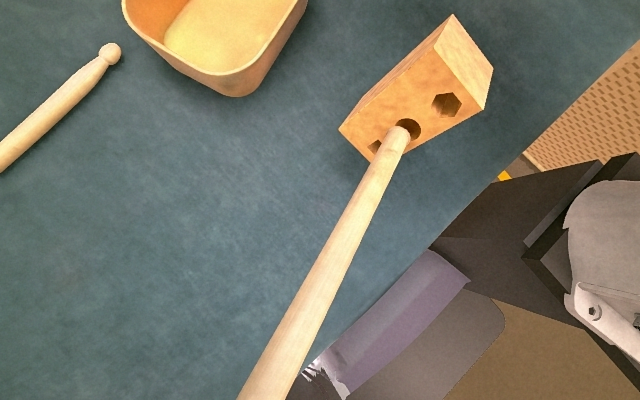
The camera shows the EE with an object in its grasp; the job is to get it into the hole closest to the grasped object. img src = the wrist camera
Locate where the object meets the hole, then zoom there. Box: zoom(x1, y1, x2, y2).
zoom(340, 80, 460, 200)
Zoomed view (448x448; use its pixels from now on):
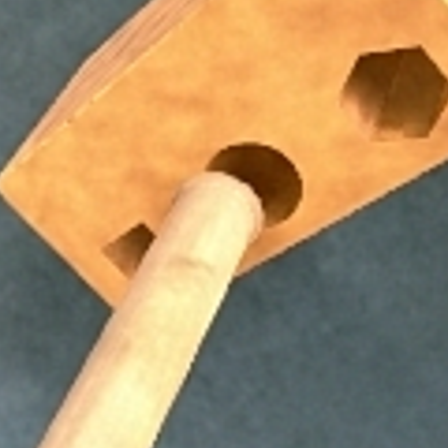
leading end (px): (215, 213)
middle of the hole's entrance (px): (251, 187)
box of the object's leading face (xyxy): [170, 172, 262, 251]
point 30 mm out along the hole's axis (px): (200, 289)
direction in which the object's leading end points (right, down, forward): [0.46, -0.70, 0.55]
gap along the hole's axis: 2 mm
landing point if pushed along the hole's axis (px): (218, 207)
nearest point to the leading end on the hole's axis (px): (248, 192)
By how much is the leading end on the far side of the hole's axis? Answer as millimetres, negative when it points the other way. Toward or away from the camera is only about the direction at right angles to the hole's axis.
7
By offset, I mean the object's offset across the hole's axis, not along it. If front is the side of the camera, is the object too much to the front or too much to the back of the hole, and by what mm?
Too much to the back, 7 mm.
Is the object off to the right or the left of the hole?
It's off to the left.
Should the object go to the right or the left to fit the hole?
It should go to the right.
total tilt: 0.2 degrees
